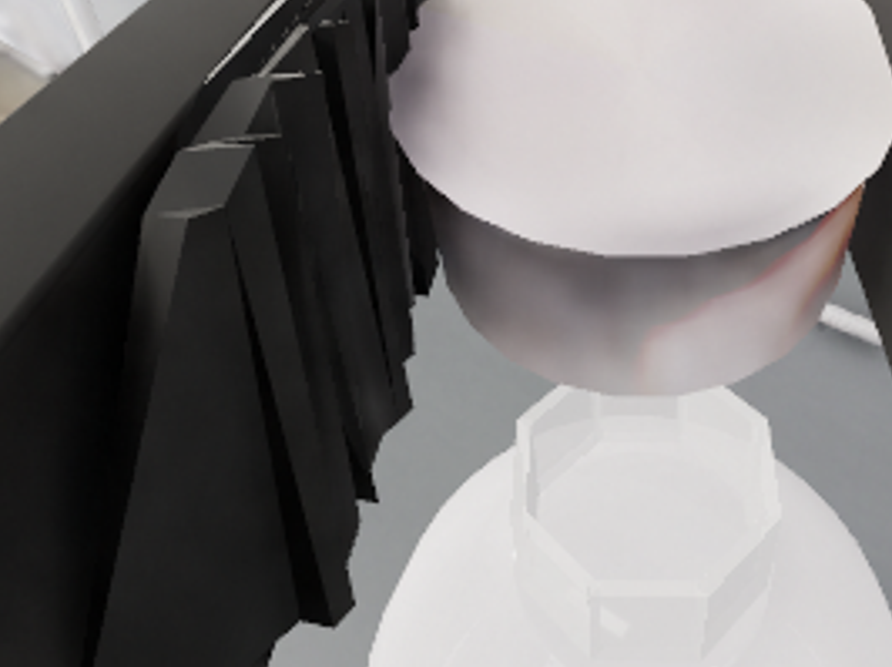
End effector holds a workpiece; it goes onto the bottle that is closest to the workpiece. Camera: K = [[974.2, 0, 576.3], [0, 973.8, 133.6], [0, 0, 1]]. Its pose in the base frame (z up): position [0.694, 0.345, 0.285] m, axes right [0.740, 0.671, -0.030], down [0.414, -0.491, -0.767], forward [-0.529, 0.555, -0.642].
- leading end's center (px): (639,223)
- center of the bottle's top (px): (643,465)
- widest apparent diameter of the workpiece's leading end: 405 px
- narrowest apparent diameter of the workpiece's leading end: 303 px
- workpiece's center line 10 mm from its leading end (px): (640,130)
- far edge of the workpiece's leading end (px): (642,93)
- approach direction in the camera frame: [0.03, 0.77, 0.64]
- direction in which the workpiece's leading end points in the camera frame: [0.04, 0.73, 0.68]
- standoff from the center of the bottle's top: 28 mm
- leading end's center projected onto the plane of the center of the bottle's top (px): (635,428)
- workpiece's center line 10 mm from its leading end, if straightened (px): (640,125)
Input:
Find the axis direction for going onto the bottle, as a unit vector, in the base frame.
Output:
[0.00, 0.00, -1.00]
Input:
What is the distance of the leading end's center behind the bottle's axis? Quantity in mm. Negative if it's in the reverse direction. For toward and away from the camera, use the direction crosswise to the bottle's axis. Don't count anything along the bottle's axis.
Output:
4
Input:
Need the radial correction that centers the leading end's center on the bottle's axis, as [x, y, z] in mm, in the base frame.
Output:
[3.1, -2.6, 0.0]
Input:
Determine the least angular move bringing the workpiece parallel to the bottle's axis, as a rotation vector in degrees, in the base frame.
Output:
[-2, -2, 0]
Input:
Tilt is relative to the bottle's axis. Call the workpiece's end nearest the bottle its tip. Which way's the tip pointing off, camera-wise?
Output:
Away from the camera.
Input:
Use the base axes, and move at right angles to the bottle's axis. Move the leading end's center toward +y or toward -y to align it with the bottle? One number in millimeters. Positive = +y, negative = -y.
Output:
-3
